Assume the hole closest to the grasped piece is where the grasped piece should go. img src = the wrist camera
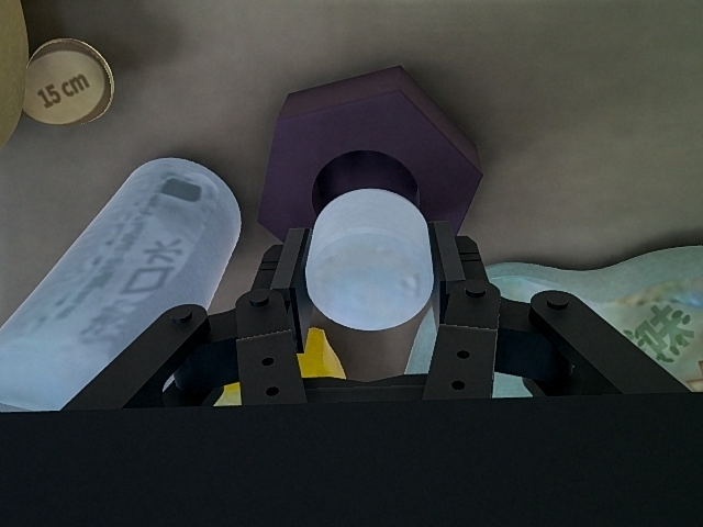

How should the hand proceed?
Move the grasped piece 3 mm left. Then guide it straight in.
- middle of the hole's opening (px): [365, 200]
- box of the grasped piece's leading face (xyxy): [313, 186, 429, 284]
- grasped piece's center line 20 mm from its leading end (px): [369, 275]
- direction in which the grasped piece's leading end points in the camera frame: [0.06, -0.58, 0.81]
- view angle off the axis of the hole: 30 degrees
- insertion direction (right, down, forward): [0.07, -0.58, 0.81]
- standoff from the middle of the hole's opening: 24 mm
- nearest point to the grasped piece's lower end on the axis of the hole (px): [361, 237]
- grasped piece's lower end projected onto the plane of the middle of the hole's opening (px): [374, 201]
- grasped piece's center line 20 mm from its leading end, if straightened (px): [367, 275]
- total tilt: 1 degree
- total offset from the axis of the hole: 3 mm
